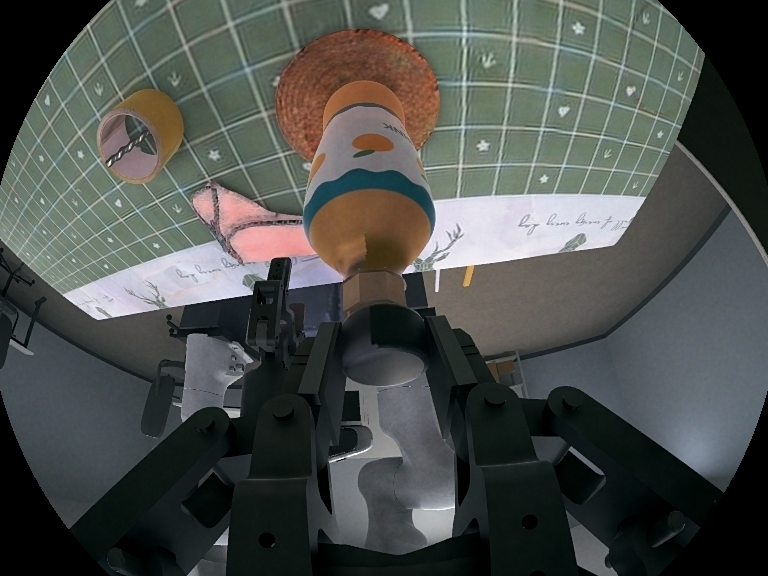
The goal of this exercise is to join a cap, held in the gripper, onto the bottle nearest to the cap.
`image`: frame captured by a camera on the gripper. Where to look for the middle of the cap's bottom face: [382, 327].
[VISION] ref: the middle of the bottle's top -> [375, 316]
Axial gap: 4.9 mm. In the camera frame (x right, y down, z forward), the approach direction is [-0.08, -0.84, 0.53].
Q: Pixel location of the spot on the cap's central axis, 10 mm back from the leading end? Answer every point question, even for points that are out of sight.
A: [384, 350]

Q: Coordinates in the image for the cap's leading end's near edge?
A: [381, 300]

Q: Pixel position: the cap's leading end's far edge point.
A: [384, 348]

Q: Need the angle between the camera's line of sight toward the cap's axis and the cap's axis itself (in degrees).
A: 53

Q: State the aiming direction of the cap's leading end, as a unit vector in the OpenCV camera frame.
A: [-0.06, -0.71, 0.70]

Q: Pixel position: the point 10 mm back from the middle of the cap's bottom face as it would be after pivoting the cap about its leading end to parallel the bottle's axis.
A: [385, 353]

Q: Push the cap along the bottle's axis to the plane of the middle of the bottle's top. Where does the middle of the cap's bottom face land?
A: [381, 315]

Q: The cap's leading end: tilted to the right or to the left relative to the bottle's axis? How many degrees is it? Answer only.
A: 1° right

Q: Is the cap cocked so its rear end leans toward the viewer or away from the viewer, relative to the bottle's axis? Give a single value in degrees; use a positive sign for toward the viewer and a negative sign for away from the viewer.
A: 13

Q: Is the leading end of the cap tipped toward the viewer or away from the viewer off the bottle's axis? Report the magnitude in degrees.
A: 13° away

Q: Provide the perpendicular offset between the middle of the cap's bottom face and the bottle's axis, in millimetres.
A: 2.6
